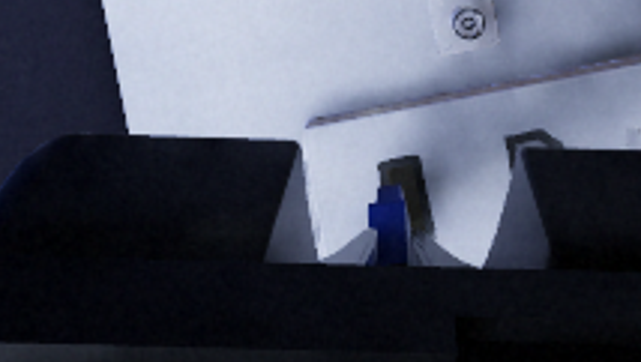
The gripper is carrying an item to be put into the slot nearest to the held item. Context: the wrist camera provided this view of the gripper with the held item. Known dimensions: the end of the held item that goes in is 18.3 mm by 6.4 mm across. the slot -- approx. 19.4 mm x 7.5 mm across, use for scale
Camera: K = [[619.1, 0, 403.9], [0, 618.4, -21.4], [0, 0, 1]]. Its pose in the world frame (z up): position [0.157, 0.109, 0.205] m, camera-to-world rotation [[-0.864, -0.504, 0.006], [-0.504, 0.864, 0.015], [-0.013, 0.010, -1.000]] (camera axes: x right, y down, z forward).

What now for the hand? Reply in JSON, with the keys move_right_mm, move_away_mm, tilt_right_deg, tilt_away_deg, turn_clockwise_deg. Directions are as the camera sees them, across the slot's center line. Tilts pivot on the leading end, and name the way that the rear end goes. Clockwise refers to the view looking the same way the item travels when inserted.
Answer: {"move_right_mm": 2.9, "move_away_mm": -2.9, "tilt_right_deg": -1, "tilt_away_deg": -12, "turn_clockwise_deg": -1}

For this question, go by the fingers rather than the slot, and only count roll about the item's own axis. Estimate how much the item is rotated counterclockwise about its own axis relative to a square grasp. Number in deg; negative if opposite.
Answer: 12

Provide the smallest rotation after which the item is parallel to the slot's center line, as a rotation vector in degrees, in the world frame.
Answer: [10, 6, 0]

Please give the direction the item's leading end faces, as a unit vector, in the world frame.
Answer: [0.11, -0.17, -0.98]

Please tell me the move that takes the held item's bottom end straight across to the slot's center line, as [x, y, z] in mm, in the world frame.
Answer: [-1.3, -3.9, 0.0]

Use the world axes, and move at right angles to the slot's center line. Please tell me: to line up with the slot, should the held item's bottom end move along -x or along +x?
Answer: -x
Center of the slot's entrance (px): (406, 201)
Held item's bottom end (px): (394, 215)
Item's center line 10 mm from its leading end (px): (393, 239)
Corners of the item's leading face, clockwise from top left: (376, 187), (400, 183), (412, 243), (389, 247)
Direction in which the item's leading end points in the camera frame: [0.01, -0.21, 0.98]
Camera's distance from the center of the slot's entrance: 18.0 cm
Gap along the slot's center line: 3.1 mm
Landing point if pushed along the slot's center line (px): (395, 211)
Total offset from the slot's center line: 4.1 mm
